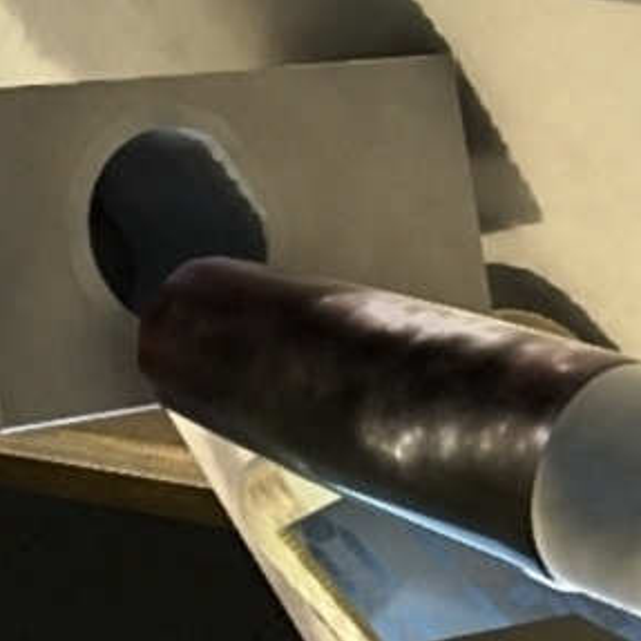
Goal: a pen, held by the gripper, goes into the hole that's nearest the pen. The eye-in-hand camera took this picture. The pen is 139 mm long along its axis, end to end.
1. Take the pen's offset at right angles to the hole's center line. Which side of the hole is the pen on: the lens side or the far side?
the lens side
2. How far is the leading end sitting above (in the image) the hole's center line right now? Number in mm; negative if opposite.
-10
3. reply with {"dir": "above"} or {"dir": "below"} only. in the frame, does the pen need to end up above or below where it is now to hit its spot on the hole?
{"dir": "above"}
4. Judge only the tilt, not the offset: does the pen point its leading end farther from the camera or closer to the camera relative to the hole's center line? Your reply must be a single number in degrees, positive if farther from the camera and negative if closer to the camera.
-7
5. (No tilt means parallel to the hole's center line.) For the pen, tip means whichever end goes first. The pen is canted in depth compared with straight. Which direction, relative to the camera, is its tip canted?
Toward the camera
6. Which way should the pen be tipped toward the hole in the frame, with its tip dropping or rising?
dropping
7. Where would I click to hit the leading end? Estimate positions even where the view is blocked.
[197, 335]
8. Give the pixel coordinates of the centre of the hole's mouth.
[181, 229]
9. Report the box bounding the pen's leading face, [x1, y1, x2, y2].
[131, 254, 259, 414]
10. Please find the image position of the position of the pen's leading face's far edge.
[260, 316]
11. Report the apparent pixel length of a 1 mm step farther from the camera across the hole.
8.9
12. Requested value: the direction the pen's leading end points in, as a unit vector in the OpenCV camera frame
[-0.66, -0.21, 0.73]
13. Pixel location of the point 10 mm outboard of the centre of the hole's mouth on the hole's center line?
[232, 215]
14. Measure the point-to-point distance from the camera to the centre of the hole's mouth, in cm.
22.3 cm
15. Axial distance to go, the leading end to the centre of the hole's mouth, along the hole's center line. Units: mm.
7 mm
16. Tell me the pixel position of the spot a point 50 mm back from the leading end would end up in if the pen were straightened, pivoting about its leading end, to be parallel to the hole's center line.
[516, 276]
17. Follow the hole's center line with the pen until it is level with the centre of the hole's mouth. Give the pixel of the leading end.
[163, 341]
